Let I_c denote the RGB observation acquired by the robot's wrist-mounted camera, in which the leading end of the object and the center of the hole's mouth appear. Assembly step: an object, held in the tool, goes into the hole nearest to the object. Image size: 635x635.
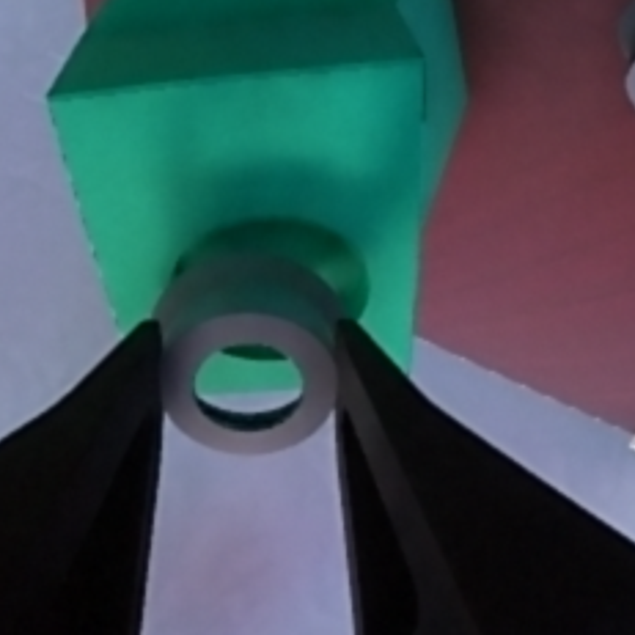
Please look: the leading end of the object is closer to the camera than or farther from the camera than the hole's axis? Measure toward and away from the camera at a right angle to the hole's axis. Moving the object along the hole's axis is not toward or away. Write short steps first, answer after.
Leading end at [248, 342], hole at [269, 295]
Gap along the axis ≈ 7.8 mm
Pushed straight in, it lands at [249, 312]
Its miss has a component of 16.7 px farther from the camera
Scale that way ≈ 3.61 px/mm
Offset = 16.7 / 3.61 = 4.6 mm
Answer: Farther
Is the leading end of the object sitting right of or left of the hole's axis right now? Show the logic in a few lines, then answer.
Leading end at [248, 342], hole at [269, 295]
Gap along the axis ≈ 7.8 mm
Pushed straight in, it lands at [249, 312]
Its miss has a component of 20.7 px left
Scale that way ≈ 5.13 px/mm
Offset = 20.7 / 5.13 = 4.0 mm
Answer: Left
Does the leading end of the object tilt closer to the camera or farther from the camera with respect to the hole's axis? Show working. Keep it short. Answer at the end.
Leading end at [248, 342]
10 mm back along its center line: [248, 372]
If it were straight, that would be at [248, 383]
The difference has a component of 9.1 px closer to the camera
At about 3.49 px/mm, that's 9.1 / 3.49 = 2.6 mm
Its tail end leans asin(2.6 / 10) = 15° that way, so its leading end points farther from the camera
Answer: Farther
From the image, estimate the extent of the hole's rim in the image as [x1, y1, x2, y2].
[169, 215, 370, 360]
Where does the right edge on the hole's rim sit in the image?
[369, 293]
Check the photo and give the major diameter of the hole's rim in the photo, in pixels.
201
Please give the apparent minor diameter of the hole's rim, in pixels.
144
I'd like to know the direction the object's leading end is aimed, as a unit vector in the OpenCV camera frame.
[0.02, -0.31, 0.95]
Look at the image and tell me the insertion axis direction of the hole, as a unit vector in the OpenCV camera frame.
[0.01, -0.54, 0.84]
